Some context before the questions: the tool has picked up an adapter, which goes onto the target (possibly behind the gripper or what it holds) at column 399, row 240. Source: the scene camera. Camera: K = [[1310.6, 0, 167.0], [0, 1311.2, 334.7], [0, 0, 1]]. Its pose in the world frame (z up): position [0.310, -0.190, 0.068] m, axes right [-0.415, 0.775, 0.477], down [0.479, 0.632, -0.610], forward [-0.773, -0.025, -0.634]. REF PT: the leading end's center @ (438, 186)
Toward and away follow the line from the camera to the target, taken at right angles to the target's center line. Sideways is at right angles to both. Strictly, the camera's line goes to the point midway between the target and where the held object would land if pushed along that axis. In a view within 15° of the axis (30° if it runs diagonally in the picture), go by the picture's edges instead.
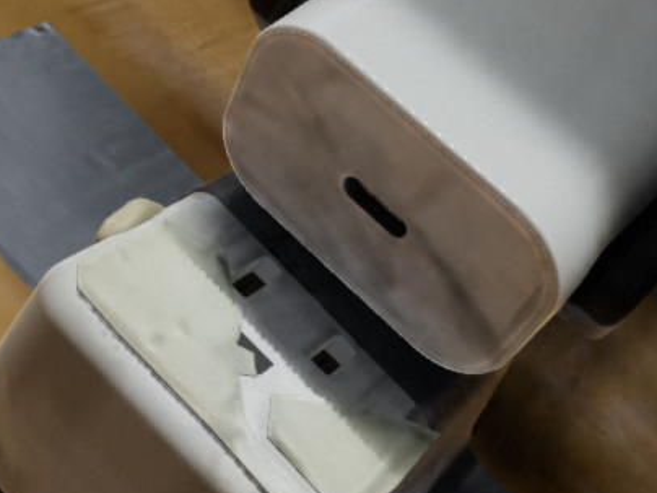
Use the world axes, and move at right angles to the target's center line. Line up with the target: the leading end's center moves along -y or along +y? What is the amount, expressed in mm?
+y, 1.1 mm
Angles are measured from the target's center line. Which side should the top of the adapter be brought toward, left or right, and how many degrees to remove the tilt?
Right, 5.6°
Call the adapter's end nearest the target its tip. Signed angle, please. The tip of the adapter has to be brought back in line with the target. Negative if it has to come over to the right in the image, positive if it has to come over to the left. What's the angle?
5.6°
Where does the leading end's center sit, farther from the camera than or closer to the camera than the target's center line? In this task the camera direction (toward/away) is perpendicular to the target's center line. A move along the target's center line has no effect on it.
Closer
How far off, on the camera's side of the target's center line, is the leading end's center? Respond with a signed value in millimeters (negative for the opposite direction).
+3.8
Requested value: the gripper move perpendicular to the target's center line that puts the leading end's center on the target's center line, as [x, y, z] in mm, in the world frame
[-3.7, 1.1, 0.0]
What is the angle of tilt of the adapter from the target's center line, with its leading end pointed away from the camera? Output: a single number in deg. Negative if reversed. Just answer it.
+20.2
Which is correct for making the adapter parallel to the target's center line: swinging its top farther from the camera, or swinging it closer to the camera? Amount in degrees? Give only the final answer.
Farther, 20.2°
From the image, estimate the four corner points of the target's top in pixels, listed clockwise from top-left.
(199, 185), (373, 99), (568, 286), (434, 421)
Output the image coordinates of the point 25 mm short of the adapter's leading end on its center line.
(529, 51)
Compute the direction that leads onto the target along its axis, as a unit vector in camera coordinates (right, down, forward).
[-0.48, 0.61, 0.63]
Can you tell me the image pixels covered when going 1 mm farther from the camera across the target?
3.8
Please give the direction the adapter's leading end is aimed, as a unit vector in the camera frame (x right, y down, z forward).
[-0.21, 0.49, 0.85]
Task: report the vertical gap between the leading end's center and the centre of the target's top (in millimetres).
11.4 mm
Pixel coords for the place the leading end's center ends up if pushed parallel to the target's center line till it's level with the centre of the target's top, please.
(385, 247)
